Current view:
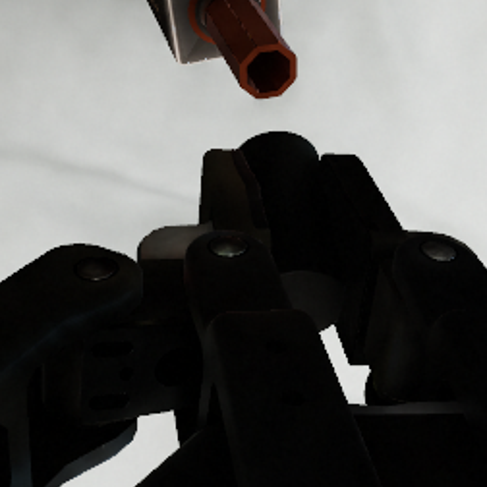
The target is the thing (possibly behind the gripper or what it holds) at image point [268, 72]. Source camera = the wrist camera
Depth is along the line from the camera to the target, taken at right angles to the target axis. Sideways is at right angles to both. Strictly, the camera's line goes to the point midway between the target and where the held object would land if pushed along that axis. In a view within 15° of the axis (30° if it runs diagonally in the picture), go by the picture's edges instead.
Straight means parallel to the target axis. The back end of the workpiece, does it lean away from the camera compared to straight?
Yes

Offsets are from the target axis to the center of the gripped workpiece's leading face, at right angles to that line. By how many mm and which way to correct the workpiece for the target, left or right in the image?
8.3 mm right

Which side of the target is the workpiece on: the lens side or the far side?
the far side

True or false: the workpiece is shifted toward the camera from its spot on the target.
False

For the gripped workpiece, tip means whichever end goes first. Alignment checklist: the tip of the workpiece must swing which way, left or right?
left

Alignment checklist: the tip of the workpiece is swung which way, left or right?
right

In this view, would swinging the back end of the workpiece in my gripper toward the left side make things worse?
Yes
